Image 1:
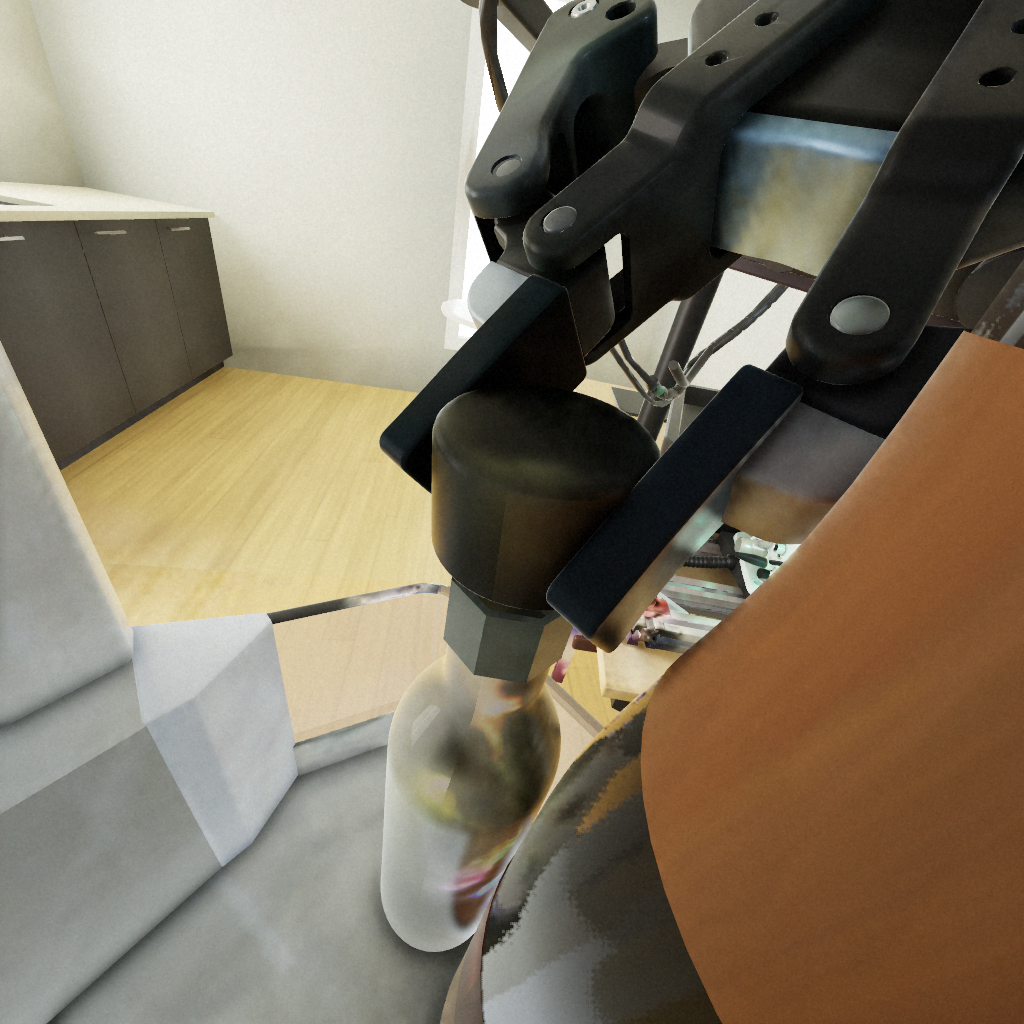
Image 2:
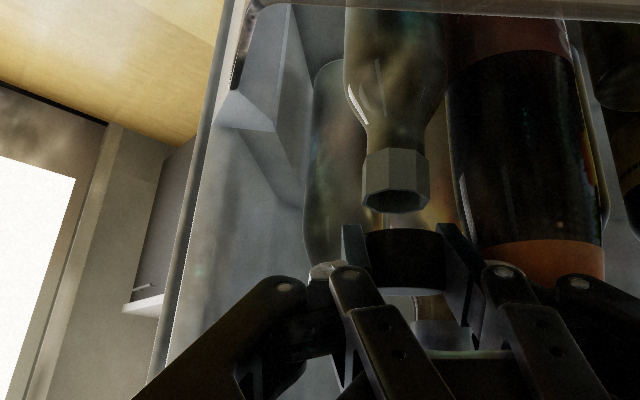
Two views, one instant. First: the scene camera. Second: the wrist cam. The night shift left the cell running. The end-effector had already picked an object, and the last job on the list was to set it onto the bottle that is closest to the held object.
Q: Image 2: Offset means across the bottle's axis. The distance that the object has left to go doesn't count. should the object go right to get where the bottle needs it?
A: no
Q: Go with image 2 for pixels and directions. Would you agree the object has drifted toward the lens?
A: No
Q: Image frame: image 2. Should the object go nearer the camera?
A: Yes
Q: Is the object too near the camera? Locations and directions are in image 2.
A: No
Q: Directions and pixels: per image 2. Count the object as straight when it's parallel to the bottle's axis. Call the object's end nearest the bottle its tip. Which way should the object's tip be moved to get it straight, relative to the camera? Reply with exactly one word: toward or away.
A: away
